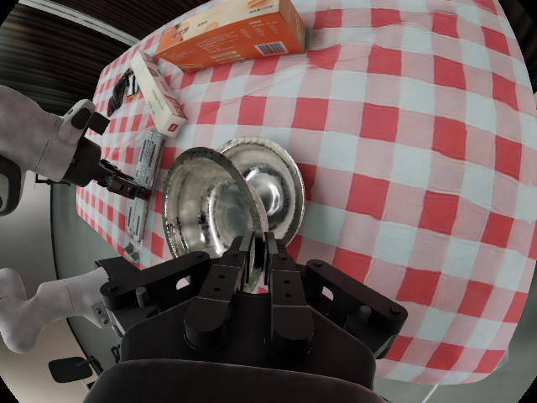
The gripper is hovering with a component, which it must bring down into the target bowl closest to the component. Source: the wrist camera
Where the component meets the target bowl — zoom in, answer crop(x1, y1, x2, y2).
crop(120, 110, 370, 360)
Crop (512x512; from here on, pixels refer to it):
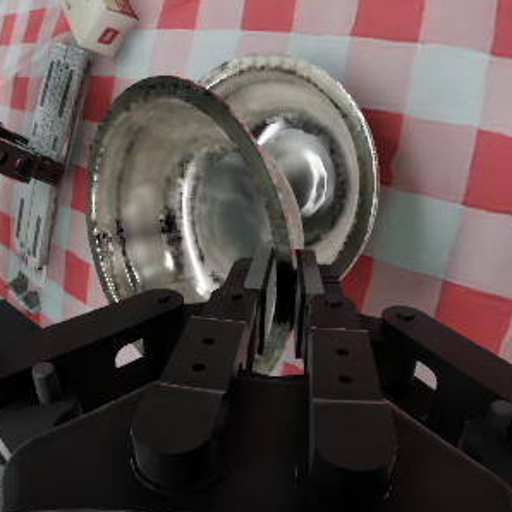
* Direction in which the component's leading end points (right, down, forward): [0.58, -0.13, 0.80]
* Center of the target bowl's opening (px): [250, 181]
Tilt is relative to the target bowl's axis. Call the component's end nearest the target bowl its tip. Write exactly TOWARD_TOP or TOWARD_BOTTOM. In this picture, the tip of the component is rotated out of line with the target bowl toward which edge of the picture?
TOWARD_TOP
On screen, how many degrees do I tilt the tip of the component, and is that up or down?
6°, down
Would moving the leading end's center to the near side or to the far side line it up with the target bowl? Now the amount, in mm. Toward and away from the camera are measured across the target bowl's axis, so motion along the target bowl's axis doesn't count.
Far side, 3.3 mm
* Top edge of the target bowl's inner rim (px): [244, 66]
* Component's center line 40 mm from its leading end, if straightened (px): [178, 232]
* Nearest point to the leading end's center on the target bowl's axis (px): [228, 181]
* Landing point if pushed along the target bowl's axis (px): [258, 221]
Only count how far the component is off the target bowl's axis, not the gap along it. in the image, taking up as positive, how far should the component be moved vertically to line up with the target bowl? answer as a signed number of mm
+20.7 mm
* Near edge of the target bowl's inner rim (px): [362, 171]
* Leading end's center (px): [236, 224]
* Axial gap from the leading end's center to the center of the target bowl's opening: 19.0 mm
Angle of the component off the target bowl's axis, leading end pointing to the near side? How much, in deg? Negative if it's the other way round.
10
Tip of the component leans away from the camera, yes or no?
No
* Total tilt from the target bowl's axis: 11 degrees
